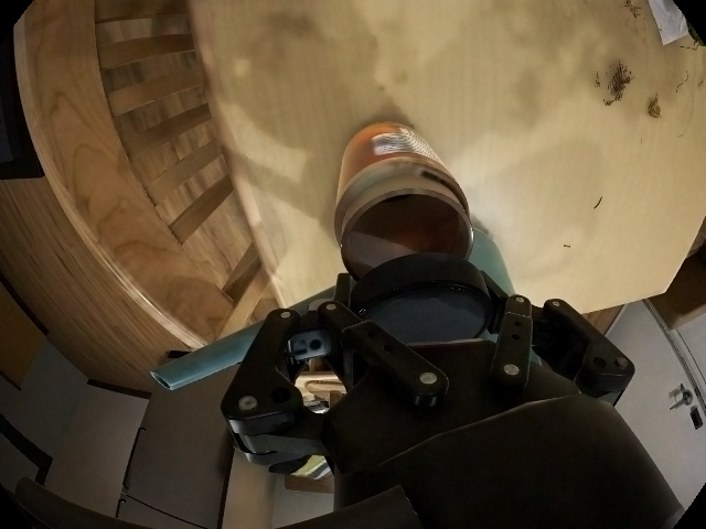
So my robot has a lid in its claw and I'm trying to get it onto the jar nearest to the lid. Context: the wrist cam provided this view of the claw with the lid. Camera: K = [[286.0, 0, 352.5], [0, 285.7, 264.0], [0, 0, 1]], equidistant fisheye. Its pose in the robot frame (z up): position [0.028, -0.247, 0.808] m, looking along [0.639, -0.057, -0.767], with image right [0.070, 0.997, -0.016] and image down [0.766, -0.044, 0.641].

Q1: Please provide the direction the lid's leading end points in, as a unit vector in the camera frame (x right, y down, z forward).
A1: [0.00, -0.70, 0.71]

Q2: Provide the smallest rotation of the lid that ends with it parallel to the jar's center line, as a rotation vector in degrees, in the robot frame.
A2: [1, -5, 0]

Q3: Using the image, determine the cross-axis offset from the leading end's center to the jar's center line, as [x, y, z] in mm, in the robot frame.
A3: [-29.3, -5.7, 0.0]

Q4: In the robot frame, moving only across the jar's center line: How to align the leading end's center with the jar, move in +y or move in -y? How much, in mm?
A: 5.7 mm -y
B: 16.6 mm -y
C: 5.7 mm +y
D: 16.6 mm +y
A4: A

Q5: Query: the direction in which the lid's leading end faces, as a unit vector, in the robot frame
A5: [-0.09, -0.01, -1.00]

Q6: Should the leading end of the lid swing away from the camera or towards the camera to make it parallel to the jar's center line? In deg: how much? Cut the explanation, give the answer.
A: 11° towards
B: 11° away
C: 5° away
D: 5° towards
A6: C

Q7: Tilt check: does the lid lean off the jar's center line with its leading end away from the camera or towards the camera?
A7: towards

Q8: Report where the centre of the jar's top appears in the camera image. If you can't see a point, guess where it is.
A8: [408, 250]

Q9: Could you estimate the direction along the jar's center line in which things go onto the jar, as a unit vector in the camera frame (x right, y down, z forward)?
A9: [0.02, -0.64, 0.77]

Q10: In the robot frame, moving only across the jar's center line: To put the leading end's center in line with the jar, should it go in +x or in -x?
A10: -x

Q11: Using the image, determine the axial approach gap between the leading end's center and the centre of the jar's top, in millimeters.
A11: 8.3 mm

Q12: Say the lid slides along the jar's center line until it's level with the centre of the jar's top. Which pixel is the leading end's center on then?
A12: [415, 292]

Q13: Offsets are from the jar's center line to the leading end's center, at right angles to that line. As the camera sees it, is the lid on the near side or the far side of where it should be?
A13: the far side

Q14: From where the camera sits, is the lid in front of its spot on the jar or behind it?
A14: behind

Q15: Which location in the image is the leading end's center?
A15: [418, 303]

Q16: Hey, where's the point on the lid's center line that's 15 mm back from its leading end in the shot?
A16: [422, 327]
